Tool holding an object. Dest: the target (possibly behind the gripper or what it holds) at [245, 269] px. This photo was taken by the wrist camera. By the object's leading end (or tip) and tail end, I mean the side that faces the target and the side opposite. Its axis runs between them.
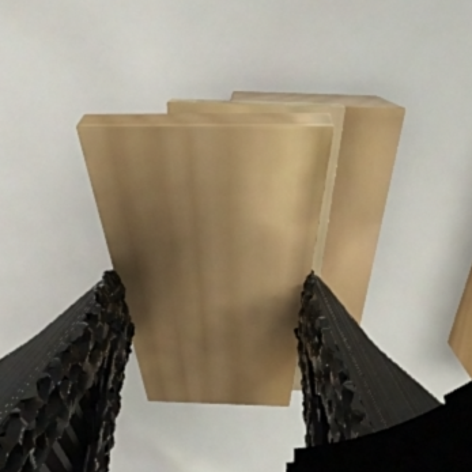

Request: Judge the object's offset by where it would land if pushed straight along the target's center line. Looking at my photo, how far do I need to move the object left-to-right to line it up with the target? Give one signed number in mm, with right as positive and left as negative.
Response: +8.9 mm
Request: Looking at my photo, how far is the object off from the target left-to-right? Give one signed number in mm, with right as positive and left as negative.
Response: -8.9 mm
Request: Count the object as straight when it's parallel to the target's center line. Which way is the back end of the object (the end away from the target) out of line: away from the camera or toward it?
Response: Away from the camera
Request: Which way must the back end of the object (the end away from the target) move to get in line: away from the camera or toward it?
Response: Toward it
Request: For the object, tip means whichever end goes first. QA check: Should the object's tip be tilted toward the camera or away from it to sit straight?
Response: The tip should be tilted 15.1° away from the camera.
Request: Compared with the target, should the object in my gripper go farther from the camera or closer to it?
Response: It should go farther from the camera.
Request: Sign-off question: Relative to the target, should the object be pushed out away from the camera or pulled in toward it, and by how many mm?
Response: Out away from the camera, 4.4 mm
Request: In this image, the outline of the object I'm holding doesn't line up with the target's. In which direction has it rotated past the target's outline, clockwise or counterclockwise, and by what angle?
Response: Counterclockwise, 2.1°.
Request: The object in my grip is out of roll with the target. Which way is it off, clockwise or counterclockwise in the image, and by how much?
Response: Counterclockwise, by 2.1°.
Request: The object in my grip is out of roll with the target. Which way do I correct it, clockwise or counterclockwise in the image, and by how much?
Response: Clockwise, by 2.1°.
